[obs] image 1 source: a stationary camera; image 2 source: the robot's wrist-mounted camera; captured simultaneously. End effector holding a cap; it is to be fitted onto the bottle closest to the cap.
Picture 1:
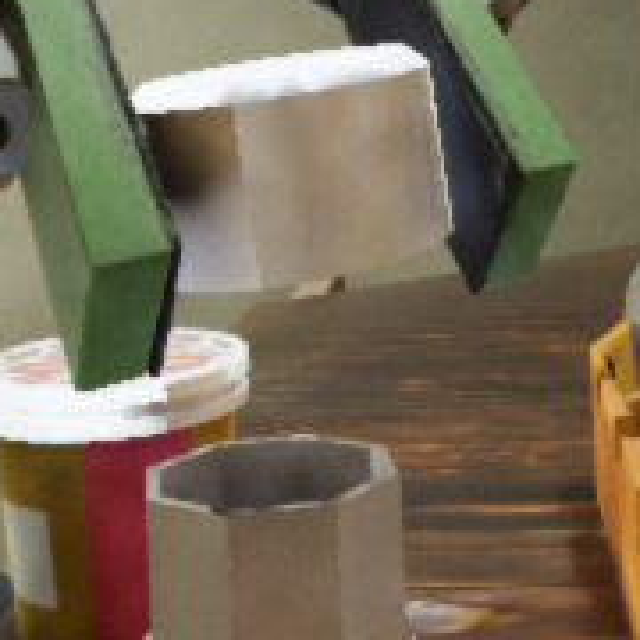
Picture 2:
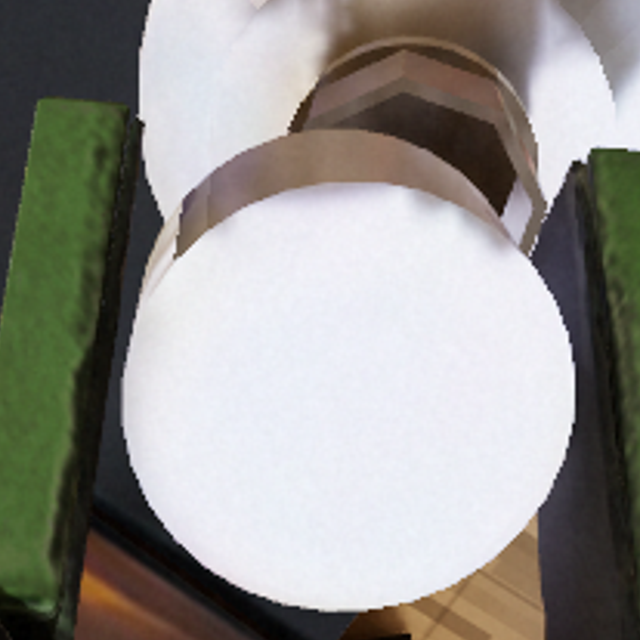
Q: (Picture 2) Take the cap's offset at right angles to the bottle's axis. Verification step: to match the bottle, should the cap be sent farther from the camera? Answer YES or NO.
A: NO
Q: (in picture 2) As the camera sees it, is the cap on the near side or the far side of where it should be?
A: the far side
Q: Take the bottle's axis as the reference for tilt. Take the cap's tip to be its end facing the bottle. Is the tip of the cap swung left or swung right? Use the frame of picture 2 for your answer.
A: It's swung left.
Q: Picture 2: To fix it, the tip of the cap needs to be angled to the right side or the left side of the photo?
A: It needs to be angled to the right side.
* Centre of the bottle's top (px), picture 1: (271, 470)
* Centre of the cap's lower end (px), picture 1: (303, 250)
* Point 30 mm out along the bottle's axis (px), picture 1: (258, 184)
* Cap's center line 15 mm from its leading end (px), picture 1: (282, 115)
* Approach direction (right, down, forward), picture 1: [0.05, 1.00, 0.01]
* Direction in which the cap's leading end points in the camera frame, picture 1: [0.15, 0.99, 0.08]
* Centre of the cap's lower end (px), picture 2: (333, 316)
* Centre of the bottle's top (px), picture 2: (407, 213)
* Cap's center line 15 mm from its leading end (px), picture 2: (346, 384)
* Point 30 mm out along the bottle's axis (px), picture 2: (406, 316)
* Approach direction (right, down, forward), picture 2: [0.07, -0.19, 0.98]
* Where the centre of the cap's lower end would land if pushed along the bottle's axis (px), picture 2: (345, 241)
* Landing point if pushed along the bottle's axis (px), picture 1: (312, 452)
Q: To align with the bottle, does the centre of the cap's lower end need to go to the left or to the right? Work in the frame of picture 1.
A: Left
